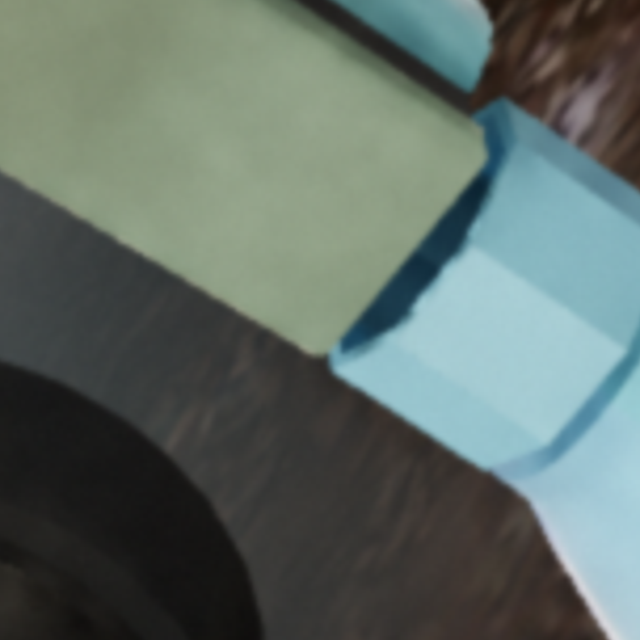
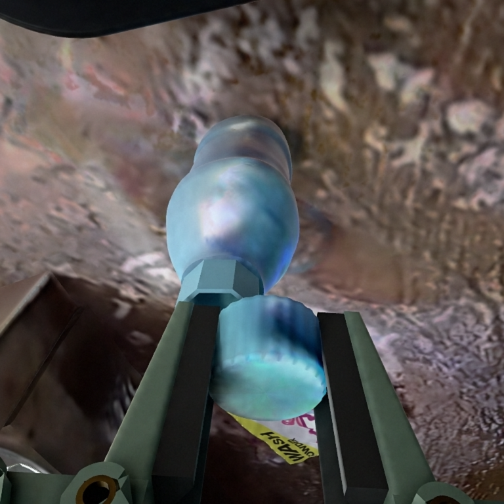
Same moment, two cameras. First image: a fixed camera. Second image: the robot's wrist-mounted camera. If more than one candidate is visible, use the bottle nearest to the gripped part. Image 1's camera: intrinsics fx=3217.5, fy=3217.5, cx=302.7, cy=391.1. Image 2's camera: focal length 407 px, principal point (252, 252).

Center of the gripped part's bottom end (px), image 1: (359, 142)
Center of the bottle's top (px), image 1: (417, 232)
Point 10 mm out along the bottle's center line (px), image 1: (320, 167)
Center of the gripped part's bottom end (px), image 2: (267, 331)
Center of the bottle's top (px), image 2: (217, 322)
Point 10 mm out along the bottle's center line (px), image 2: (213, 345)
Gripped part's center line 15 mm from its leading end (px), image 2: (266, 377)
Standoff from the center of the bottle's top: 4 mm
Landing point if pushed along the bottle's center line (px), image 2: (267, 321)
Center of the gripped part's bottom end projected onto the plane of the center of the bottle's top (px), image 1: (399, 170)
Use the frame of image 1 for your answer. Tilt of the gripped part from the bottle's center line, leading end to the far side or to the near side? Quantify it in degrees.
Far side, 3.0 degrees
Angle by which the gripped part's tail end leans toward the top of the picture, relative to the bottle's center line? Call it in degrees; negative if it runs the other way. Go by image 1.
9.1
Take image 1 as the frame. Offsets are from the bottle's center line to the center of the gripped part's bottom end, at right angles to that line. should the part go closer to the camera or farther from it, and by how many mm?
closer to the camera, 15 mm
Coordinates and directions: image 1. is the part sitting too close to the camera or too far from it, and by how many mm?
too far from the camera, 15 mm
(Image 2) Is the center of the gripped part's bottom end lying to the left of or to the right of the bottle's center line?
Right
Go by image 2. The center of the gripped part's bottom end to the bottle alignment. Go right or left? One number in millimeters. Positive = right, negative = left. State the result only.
-15
